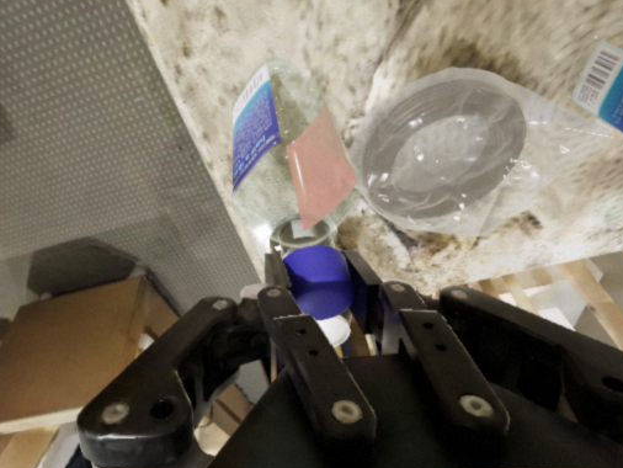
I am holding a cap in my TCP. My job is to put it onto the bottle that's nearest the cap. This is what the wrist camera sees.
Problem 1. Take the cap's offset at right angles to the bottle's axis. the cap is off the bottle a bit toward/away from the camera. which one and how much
away, 2.1 mm
